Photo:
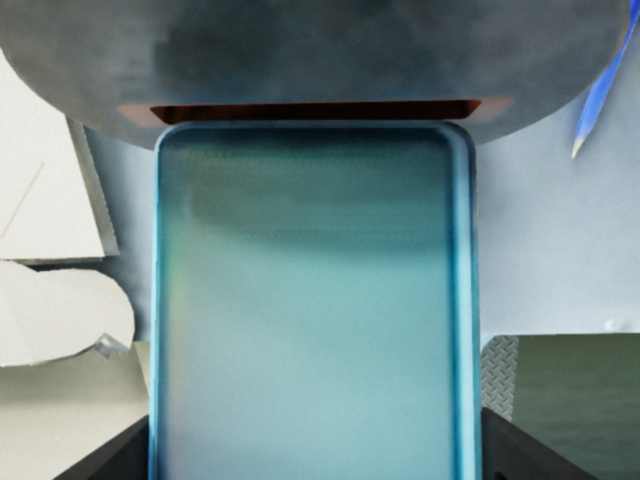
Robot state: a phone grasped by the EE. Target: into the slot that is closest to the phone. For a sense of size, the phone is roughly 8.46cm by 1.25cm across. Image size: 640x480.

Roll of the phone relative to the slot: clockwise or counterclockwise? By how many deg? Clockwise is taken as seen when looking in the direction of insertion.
0.4 degrees clockwise

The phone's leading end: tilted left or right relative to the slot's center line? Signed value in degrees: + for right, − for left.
0.9

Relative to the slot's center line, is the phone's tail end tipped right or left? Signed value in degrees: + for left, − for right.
0.9

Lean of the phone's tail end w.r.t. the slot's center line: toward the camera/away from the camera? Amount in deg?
0.7 degrees away
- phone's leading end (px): (315, 125)
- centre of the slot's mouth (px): (315, 113)
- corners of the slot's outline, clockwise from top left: (146, 106), (485, 99), (465, 119), (167, 125)
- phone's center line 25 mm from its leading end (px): (315, 216)
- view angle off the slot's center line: 68.9 degrees
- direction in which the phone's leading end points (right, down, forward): [0.00, -1.00, 0.05]
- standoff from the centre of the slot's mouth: 0.0028 m
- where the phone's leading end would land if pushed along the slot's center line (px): (315, 115)
